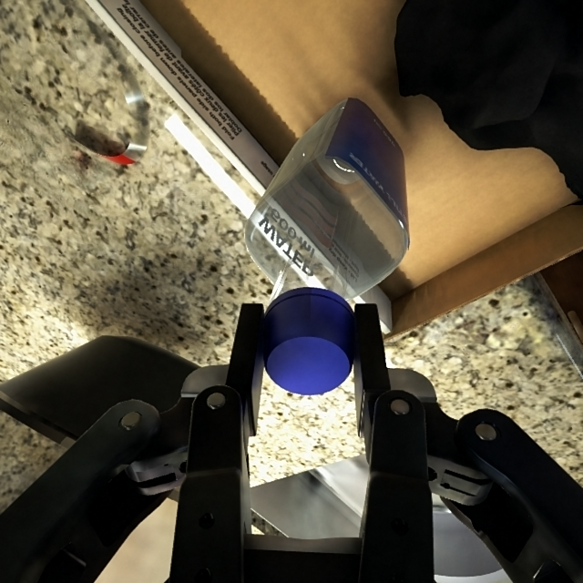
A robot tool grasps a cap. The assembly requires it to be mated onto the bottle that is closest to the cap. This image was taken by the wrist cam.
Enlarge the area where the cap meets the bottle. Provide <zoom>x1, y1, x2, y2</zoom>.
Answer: <zoom>210, 220, 380, 390</zoom>
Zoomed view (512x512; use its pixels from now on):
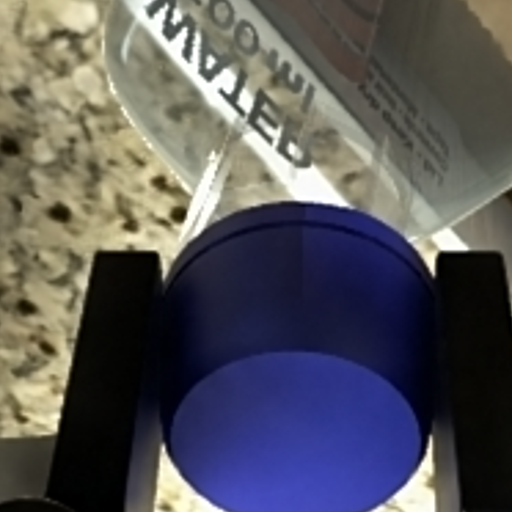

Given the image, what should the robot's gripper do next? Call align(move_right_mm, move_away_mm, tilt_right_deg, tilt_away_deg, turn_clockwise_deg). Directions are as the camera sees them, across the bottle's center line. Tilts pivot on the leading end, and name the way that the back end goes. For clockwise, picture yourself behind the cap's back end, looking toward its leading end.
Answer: align(-2.8, -1.4, -7, 2, 0)

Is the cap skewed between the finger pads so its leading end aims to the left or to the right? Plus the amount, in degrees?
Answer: right, 1°

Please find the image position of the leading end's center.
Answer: (298, 309)

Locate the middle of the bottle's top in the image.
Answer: (283, 270)

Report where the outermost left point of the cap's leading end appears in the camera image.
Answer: (161, 284)

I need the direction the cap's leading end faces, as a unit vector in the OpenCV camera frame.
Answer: [0.06, -0.58, 0.81]

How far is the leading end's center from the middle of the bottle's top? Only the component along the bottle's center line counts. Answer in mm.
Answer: 4.3 mm

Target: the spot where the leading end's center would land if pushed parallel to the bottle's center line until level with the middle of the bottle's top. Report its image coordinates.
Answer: (304, 285)

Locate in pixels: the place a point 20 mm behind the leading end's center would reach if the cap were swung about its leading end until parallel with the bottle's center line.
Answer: (267, 434)

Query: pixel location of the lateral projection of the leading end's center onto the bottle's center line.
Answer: (277, 293)
